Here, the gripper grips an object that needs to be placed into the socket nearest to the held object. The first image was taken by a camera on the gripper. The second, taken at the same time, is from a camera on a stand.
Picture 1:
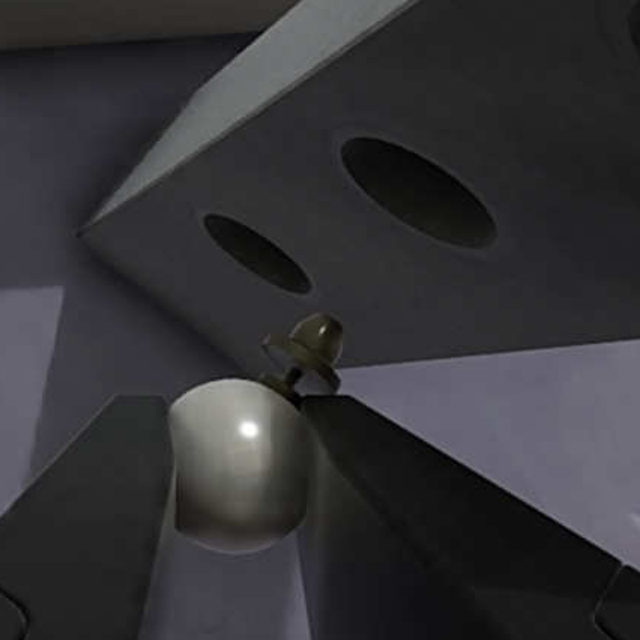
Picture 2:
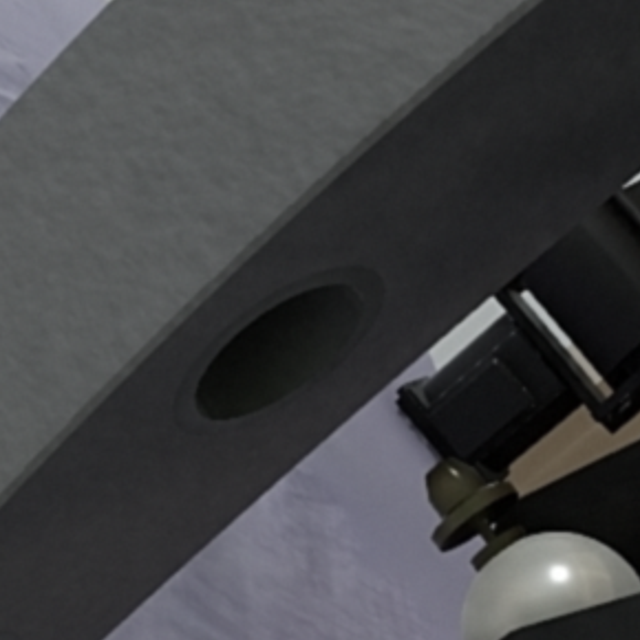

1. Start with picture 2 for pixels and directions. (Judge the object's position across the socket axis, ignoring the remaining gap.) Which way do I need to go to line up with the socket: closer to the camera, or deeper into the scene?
Deeper into the scene.
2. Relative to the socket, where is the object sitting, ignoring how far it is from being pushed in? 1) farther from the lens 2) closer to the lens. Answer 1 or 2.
2
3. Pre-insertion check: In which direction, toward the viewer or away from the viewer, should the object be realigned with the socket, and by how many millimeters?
Away from the viewer, 2 mm
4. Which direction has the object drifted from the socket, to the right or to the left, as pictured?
It has drifted to the right.
